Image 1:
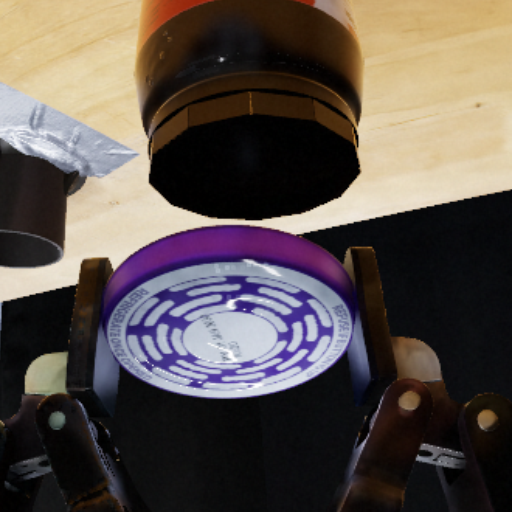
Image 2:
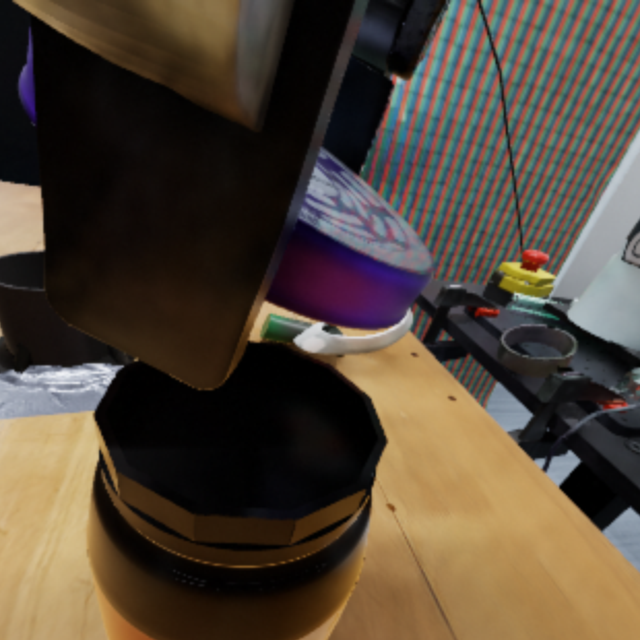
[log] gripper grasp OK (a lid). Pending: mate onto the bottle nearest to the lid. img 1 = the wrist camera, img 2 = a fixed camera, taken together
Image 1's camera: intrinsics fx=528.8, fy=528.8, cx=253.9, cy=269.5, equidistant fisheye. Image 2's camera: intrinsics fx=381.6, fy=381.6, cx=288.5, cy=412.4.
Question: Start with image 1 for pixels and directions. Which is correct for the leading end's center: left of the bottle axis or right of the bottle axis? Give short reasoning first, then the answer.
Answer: Leading end at (229, 313), bottle at (255, 177)
Gap along the axis ≈ 36.9 mm
Pushed straight on, it lands at (225, 189)
Its miss has a component of 30.7 px left
Scale that way ≈ 3.53 px/mm
Offset = 30.7 / 3.53 = 8.7 mm
So: left
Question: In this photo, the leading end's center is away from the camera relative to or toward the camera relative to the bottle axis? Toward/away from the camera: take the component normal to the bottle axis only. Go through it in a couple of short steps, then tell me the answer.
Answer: Image 1: leading end at (229, 313), bottle at (255, 177)
Image 2: leading end at (252, 199), bottle at (248, 404)
Let g be the gap along the axis, d the offset away from image 1's camera, and s the offset to the right in image 1
s ≈ -8.7 mm
In image 1 it looks 35.1 mm out along the axis: 0.87 g + 0.49 d + 0.02 s = 35.1
In image 2 it looks -4.0 mm across the axis (right is positive): -0.97 d - 0.23 s = -4.0
Solving: g = 37.1 mm, d = 6.2 mm
So: away
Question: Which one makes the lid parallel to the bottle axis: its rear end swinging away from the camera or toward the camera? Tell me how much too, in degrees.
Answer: away, 21 degrees
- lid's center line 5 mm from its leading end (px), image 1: (229, 328)
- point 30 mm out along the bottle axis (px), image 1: (260, 279)
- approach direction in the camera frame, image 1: [-0.05, -0.94, 0.33]
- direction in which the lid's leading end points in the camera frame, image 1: [-0.06, -0.76, 0.65]
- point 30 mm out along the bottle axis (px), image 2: (267, 260)
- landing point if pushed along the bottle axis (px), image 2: (234, 376)
